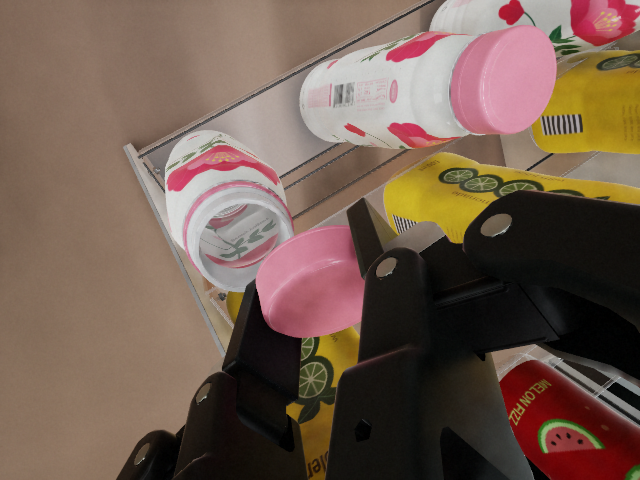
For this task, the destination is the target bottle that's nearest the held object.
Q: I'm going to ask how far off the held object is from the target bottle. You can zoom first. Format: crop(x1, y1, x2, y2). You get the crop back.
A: crop(110, 130, 400, 420)
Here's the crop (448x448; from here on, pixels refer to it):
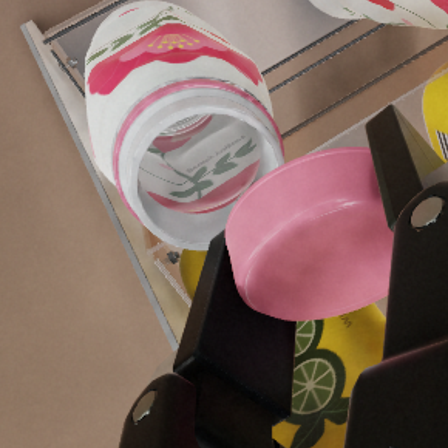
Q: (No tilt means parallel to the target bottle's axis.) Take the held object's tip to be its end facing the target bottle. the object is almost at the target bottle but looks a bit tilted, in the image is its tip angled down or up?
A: its tip is angled up.
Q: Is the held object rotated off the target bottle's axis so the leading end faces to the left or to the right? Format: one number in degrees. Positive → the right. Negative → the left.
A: 2
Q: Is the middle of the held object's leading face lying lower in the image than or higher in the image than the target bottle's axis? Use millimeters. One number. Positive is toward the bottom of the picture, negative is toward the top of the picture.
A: 3.6
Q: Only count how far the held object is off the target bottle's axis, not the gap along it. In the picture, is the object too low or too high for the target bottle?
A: It's too low in the picture.
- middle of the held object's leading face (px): (324, 218)
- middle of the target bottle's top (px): (211, 181)
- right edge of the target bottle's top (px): (286, 172)
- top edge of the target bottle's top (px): (205, 104)
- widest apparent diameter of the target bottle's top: 160 px
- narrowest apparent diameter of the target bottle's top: 146 px
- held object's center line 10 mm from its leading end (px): (339, 259)
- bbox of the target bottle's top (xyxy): [127, 104, 286, 251]
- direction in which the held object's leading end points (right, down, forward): [-0.28, -0.71, 0.65]
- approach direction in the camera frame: [-0.35, -0.31, 0.88]
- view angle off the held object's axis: 55 deg
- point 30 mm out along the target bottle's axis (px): (238, 240)
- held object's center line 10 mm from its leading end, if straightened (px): (343, 240)
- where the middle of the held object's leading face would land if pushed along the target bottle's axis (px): (295, 185)
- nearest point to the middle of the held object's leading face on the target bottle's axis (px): (227, 216)
